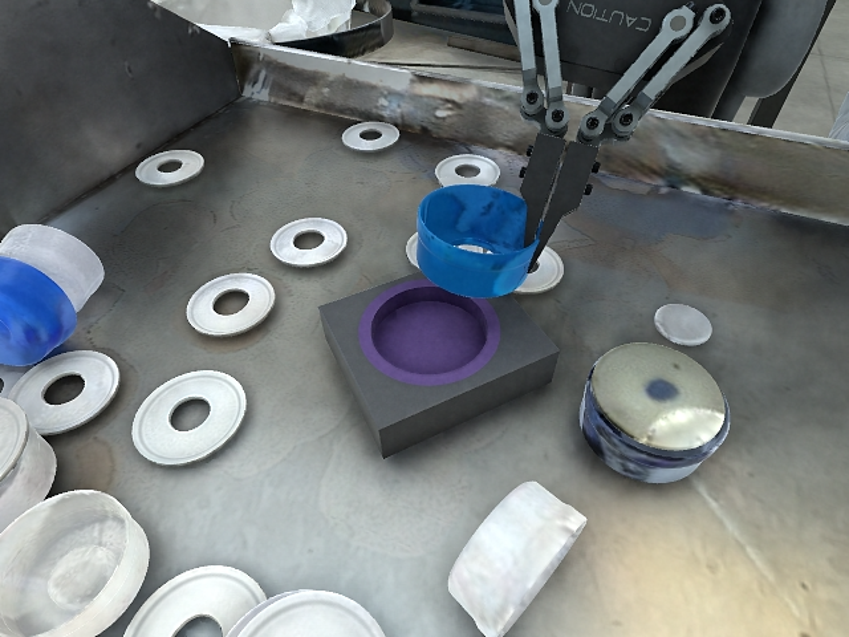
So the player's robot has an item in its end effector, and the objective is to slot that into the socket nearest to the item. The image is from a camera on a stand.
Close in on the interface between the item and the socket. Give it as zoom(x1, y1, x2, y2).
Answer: zoom(300, 170, 630, 500)
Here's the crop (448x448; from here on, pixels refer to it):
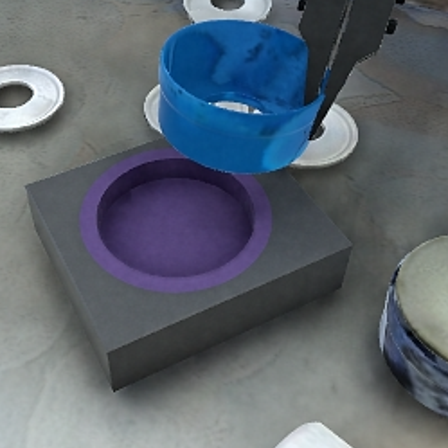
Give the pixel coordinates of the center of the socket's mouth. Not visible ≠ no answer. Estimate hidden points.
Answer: (175, 213)
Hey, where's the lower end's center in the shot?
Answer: (232, 127)
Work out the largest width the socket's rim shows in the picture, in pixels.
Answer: 159 px
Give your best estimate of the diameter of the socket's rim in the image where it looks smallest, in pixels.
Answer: 119 px
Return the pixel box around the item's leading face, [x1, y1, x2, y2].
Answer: [159, 84, 305, 176]
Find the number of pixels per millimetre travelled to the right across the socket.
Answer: 2.6
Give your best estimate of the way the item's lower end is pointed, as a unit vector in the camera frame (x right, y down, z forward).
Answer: [-0.09, 0.72, 0.69]
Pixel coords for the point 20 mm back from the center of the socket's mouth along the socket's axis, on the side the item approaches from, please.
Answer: (174, 176)
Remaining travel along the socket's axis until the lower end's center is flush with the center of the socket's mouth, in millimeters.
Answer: 26.5 mm
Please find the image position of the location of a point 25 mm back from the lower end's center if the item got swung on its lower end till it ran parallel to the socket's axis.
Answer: (236, 72)
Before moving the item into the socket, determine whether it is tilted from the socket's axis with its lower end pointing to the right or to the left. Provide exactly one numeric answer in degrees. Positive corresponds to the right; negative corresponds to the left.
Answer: -6.4
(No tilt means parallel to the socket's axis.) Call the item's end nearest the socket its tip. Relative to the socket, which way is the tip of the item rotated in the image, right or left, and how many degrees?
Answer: Left, 6.4 degrees
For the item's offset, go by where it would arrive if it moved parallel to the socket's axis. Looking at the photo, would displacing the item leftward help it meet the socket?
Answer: Yes
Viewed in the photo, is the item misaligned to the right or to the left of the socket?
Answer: Right
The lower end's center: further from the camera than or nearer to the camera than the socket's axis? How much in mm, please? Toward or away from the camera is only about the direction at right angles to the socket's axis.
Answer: further, 20.4 mm
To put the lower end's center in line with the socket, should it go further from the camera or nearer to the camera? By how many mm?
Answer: nearer, 20.4 mm
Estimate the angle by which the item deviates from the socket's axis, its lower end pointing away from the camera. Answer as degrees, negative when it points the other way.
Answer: -3.7
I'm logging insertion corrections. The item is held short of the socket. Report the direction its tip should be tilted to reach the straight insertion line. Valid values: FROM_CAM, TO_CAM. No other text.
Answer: FROM_CAM
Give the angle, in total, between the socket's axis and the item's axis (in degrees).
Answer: 7.3 degrees
